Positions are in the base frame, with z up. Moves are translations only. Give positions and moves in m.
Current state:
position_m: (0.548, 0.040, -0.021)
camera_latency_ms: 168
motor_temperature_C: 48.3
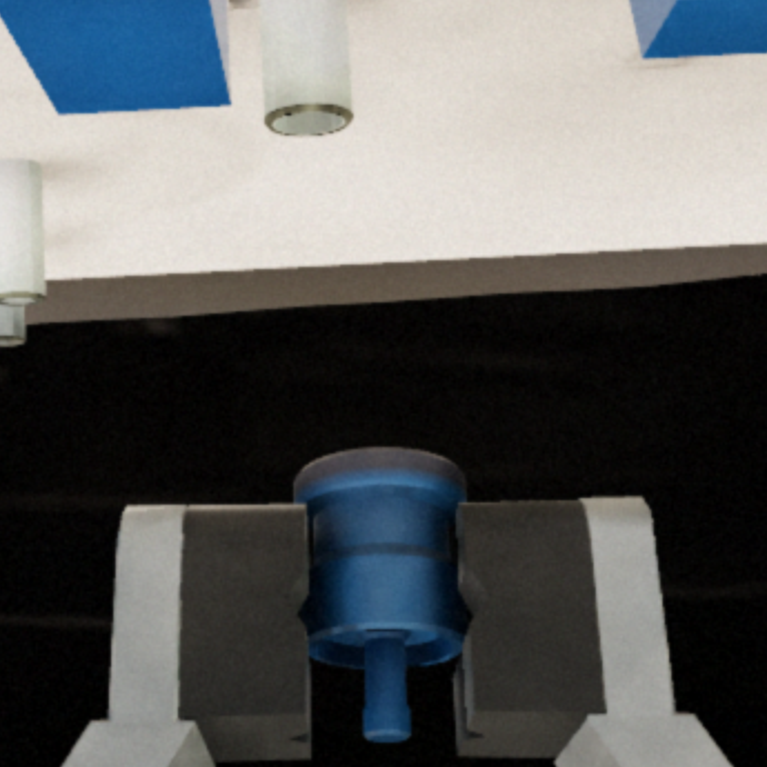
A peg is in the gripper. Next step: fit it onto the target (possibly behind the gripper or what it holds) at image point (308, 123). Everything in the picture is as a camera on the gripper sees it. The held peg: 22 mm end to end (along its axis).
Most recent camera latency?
168 ms
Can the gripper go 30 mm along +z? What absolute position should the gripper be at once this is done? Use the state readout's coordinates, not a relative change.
(0.548, 0.040, 0.009)
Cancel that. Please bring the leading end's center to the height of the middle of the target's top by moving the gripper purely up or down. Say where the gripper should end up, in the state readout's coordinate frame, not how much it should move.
(0.548, 0.040, -0.055)
